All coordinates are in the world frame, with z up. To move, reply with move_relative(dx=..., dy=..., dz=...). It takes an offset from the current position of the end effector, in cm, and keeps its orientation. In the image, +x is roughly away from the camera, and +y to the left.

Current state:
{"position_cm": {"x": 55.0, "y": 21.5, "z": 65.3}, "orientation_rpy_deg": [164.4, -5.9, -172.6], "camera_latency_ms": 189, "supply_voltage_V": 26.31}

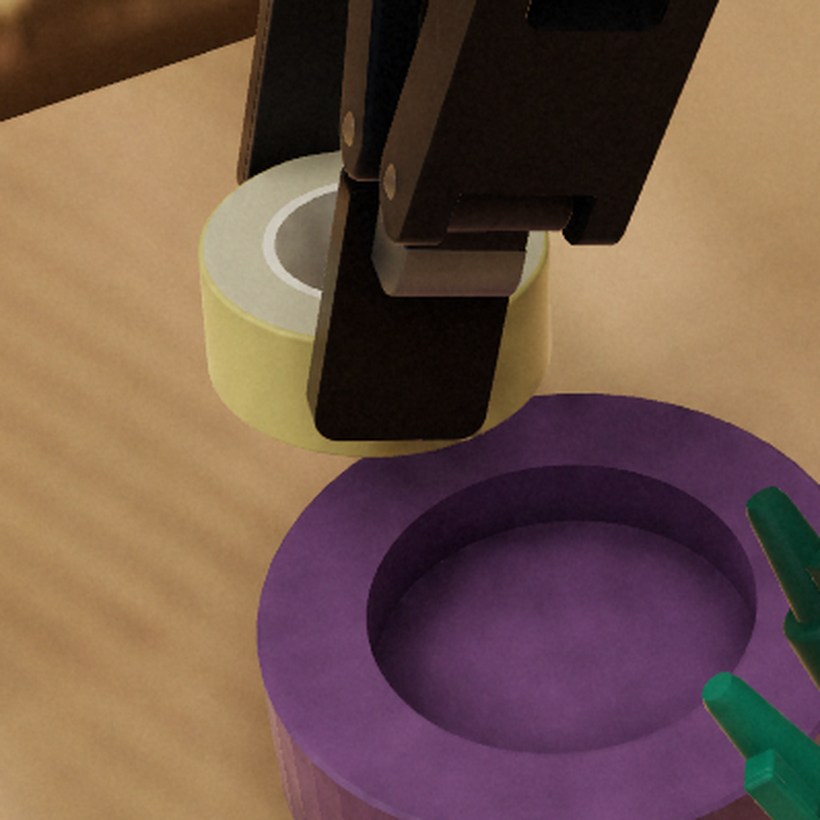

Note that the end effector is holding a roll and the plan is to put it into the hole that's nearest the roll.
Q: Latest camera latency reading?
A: 189 ms
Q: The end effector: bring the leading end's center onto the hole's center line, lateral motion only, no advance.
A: move_relative(dx=-2.9, dy=-1.9, dz=0.0)
